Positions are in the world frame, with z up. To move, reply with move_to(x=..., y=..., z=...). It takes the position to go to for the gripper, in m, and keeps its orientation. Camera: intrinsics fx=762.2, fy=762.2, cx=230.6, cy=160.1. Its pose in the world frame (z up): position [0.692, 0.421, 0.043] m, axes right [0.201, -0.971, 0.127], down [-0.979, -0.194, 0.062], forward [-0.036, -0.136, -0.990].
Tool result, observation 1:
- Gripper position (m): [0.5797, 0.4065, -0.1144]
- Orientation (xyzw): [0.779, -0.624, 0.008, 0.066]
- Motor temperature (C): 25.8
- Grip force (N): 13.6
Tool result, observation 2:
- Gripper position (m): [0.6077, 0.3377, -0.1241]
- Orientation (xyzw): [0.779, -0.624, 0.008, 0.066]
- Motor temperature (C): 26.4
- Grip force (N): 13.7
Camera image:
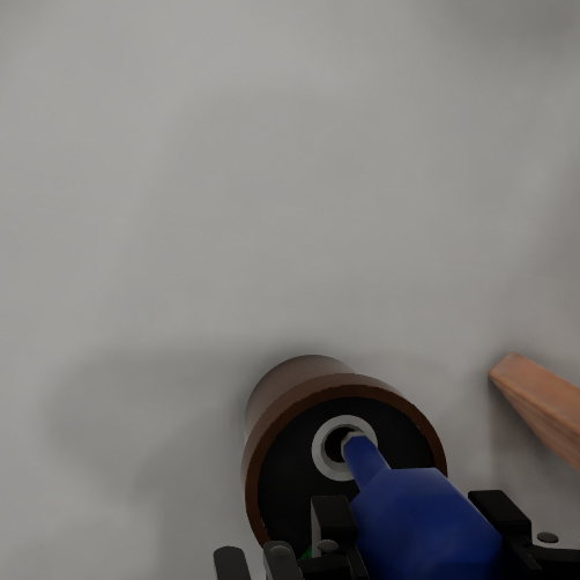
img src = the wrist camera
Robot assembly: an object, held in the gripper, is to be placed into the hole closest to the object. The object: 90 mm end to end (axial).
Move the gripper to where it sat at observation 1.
move_to(x=0.5797, y=0.4065, z=-0.1144)
